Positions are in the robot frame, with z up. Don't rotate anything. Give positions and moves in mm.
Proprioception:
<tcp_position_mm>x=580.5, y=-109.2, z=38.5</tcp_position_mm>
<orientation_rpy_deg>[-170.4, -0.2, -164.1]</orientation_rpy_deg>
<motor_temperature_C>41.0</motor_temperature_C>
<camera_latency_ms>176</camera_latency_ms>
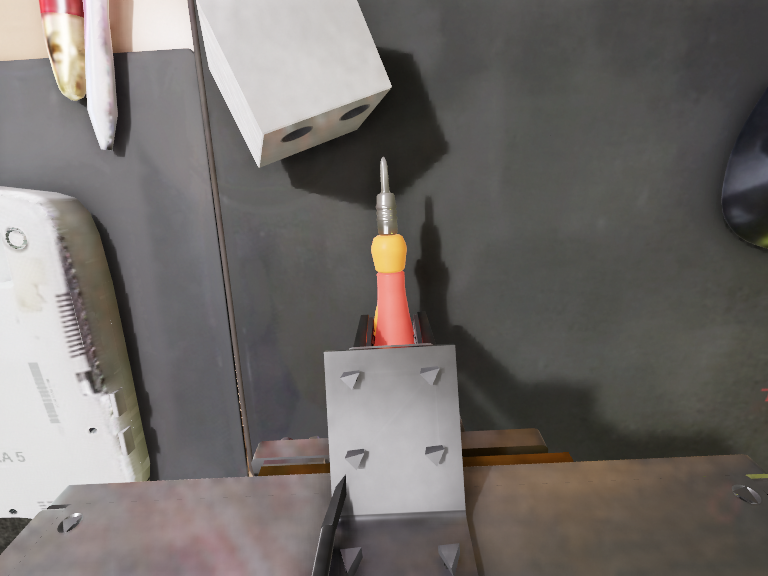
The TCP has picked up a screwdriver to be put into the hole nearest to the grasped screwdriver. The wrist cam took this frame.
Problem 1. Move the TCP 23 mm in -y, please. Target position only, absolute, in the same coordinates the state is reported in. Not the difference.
x=580.5, y=-132.2, z=38.5
